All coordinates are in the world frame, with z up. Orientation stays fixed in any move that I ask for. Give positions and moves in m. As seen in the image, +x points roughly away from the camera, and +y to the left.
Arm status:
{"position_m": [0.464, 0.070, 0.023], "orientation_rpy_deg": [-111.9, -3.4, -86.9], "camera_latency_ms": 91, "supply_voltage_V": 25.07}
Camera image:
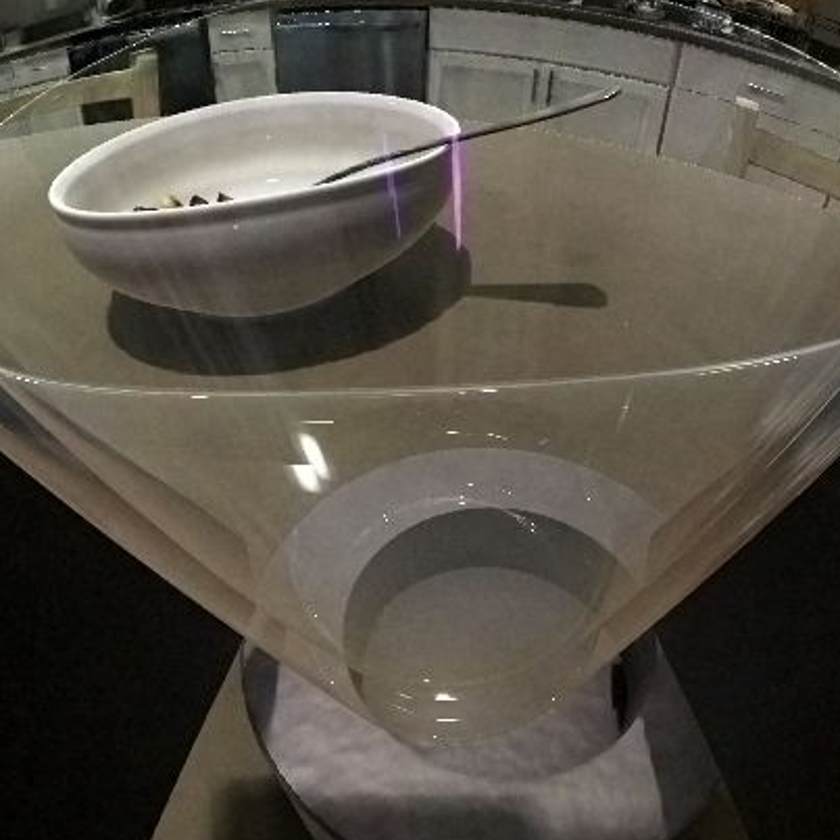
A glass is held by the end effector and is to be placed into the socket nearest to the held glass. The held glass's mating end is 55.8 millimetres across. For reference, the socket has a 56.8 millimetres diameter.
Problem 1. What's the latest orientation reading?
[-111.9, -3.4, -86.9]
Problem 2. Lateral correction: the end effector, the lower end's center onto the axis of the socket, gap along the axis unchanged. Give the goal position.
[0.465, 0.060, 0.023]
